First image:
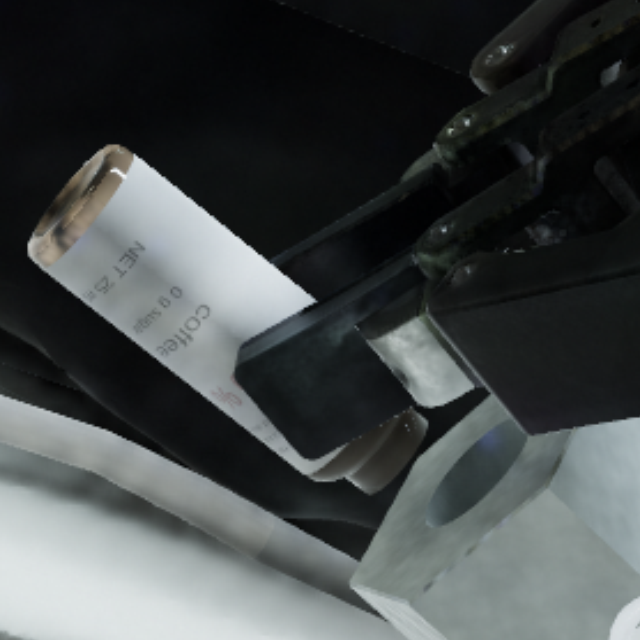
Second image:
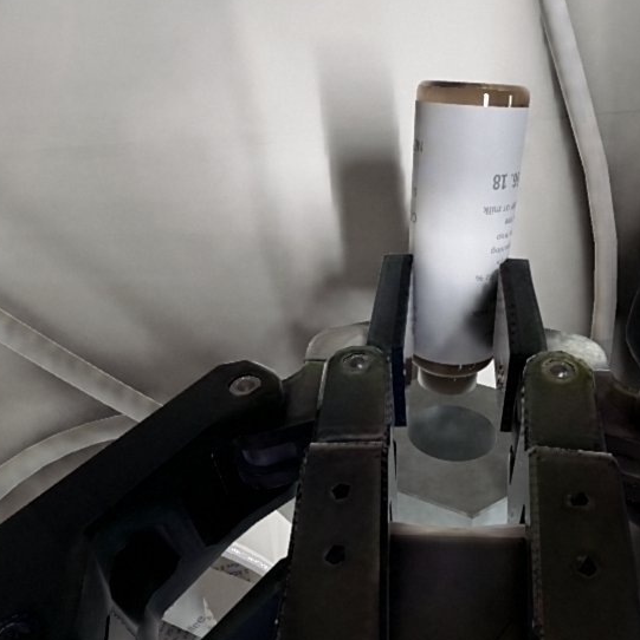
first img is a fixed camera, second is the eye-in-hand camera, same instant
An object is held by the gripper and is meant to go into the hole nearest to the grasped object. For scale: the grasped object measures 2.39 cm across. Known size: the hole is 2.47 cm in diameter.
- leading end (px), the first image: (396, 456)
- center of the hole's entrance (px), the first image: (477, 471)
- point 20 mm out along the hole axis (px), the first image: (394, 393)
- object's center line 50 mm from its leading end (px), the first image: (164, 272)
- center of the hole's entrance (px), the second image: (451, 431)
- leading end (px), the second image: (447, 380)
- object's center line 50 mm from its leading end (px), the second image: (465, 185)
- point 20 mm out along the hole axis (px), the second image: (459, 369)
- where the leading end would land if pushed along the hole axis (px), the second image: (443, 414)
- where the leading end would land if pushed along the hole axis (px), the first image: (445, 502)
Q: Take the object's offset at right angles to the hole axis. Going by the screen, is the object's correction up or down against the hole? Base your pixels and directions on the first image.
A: The correction is up on the screen.
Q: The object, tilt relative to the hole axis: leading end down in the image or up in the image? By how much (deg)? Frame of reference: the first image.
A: up, 4 degrees
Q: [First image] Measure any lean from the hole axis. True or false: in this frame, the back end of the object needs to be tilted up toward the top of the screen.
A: True
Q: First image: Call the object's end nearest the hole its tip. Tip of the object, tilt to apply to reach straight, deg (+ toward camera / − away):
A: -2°
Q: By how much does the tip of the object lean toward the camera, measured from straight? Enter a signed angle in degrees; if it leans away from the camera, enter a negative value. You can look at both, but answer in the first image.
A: 2°
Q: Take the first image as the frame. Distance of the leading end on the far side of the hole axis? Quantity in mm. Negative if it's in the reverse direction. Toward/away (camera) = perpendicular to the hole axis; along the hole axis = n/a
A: 1.4
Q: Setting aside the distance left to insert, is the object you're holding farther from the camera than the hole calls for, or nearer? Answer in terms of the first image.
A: Farther
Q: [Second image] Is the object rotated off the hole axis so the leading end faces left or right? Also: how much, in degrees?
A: right, 1 degree
